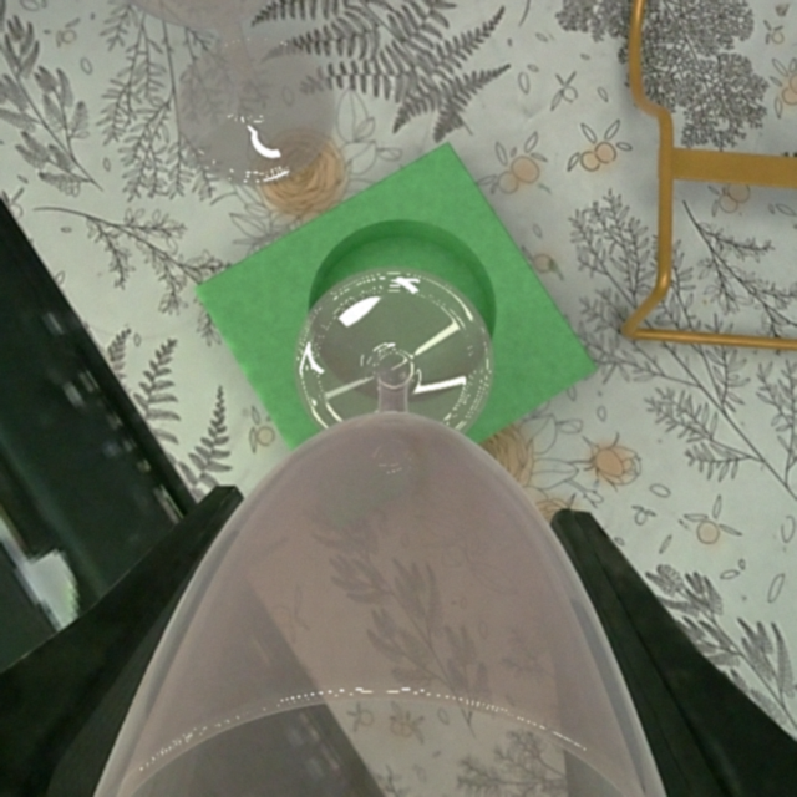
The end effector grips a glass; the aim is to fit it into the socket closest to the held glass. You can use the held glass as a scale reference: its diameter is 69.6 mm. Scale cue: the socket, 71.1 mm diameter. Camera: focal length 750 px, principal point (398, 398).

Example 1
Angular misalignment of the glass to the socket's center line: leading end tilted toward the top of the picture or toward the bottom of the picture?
up
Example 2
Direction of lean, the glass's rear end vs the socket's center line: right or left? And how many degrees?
1 deg left
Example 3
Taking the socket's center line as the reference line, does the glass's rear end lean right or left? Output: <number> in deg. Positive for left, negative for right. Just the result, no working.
1
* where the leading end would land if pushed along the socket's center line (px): (393, 374)
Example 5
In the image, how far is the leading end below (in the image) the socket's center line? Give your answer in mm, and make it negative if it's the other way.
24.9
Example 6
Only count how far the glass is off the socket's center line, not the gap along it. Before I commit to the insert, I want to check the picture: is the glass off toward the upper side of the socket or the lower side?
It's off toward the lower side in the picture.
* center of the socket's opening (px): (402, 309)
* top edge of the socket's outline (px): (402, 219)
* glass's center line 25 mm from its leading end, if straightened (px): (395, 352)
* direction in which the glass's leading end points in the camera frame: [0.00, -0.27, 0.96]
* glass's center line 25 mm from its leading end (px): (393, 384)
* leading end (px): (394, 366)
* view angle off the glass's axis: 13 deg
